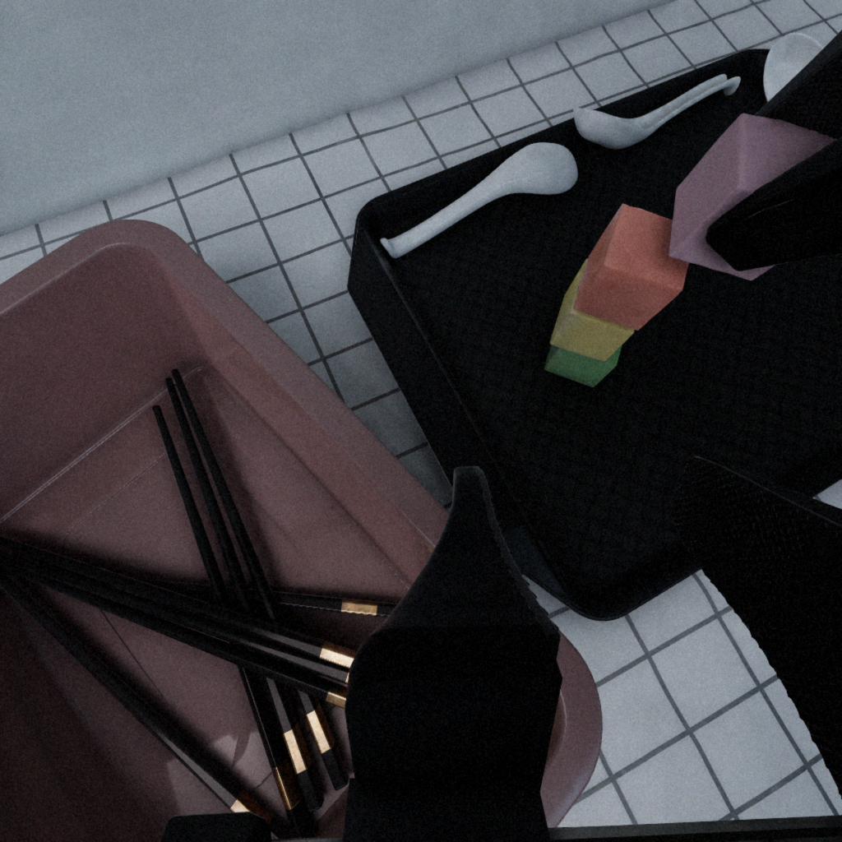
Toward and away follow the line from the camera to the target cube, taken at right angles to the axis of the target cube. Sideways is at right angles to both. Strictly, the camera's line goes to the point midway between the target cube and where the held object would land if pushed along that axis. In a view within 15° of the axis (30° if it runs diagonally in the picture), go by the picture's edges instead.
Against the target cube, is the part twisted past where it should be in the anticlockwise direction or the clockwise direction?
anticlockwise

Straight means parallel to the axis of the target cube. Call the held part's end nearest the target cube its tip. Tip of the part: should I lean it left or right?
Right.

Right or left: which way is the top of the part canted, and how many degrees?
Right, 3.2 degrees

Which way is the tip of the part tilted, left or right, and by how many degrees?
Left, 3.2 degrees

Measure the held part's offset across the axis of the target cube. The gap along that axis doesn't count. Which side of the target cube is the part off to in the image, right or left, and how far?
Right, 15.5 mm
